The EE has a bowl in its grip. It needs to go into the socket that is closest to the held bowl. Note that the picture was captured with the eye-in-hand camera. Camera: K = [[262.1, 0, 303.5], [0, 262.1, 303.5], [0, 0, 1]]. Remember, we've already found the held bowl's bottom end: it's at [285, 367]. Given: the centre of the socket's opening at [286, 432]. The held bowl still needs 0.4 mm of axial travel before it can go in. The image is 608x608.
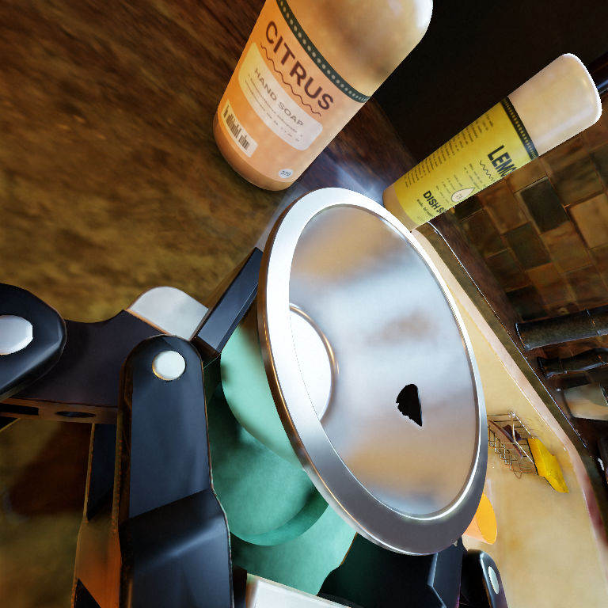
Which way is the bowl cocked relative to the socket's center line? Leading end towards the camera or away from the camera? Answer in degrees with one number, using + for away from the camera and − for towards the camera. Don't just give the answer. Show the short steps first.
If it were straight, the bowl would be seen about 36° from end-on
It's seen about 37° from end-on
Its rear end leans 37 - 36 = 1° away from the camera, so its leading end points towards the camera
Answer: -1
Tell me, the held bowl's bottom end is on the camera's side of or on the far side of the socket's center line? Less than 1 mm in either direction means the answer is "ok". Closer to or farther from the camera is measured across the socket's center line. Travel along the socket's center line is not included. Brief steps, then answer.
Leading end at [285, 367], socket at [286, 432]
Gap along the axis ≈ 0.4 mm
Pushed straight in, it lands at [285, 367]
Its miss has a component of 5.5 px away from the camera
Scale that way ≈ 2.0 px/mm
Offset = 5.5 / 2.0 = 2.8 mm
Answer: Far side
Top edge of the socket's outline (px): [278, 347]
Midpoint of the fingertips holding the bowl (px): [336, 323]
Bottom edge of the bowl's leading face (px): [293, 443]
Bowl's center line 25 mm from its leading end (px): [325, 355]
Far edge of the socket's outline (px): [344, 418]
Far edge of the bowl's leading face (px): [333, 365]
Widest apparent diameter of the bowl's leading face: 142 px
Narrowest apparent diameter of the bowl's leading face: 113 px
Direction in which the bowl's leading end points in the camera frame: [-0.63, 0.33, 0.70]
